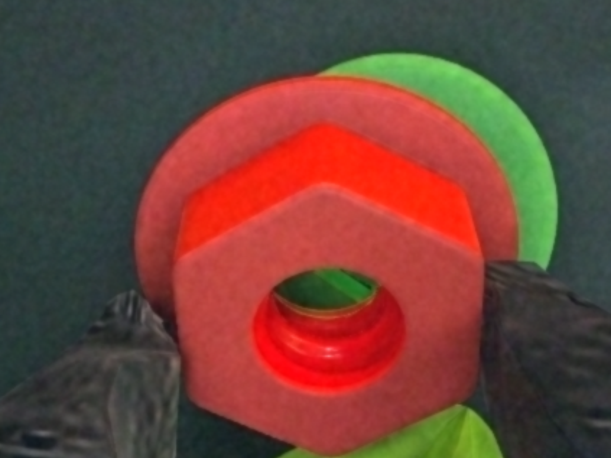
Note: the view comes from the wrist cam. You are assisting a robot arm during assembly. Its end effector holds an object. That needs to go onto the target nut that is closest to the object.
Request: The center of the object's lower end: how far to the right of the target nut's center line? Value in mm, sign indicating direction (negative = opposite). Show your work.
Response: Leading end at [325, 247], target nut at [396, 216]
Gap along the axis ≈ 14.9 mm
Pushed straight on, it lands at [322, 220]
Its miss has a component of 73.2 px to the left
Scale that way ≈ 9.38 px/mm
Offset = 73.2 / 9.38 = 7.8 mm
So: -7.8

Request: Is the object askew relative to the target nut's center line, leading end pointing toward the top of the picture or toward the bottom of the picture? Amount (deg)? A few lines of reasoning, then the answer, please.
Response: Leading end at [325, 247]
10 mm back along its center line: [327, 311]
If it were straight, that would be at [327, 270]
The difference has a component of 43.0 px toward the bottom of the picture
At about 11.9 px/mm, that's 43.0 / 11.9 = 3.6 mm
Its rear end leans asin(3.6 / 10) = 21° that way, so its leading end points toward the top of the picture
So: up, 21 degrees

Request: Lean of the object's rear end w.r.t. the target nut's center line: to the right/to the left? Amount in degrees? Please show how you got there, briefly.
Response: Leading end at [325, 247]
10 mm back along its center line: [327, 311]
If it were straight, that would be at [327, 270]
The difference has a component of 1.2 px to the right
At about 12.18 px/mm, that's 1.2 / 12.18 = 0.1 mm
Its rear end leans asin(0.1 / 10) = 1° that way, so its leading end points to the left
So: right, 1 degree

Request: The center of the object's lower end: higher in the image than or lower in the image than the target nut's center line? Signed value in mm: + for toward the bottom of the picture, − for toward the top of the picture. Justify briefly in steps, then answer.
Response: Leading end at [325, 247], target nut at [396, 216]
Gap along the axis ≈ 14.9 mm
Pushed straight on, it lands at [322, 220]
Its miss has a component of 4.5 px toward the bottom of the picture
Scale that way ≈ 9.24 px/mm
Offset = 4.5 / 9.24 = 0.5 mm
So: 0.5

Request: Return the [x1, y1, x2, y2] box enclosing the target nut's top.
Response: [235, 52, 561, 373]

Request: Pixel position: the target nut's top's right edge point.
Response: [561, 217]

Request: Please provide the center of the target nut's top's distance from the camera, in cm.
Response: 10.4 cm

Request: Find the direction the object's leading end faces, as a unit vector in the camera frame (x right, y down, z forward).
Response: [0.03, -0.48, 0.88]
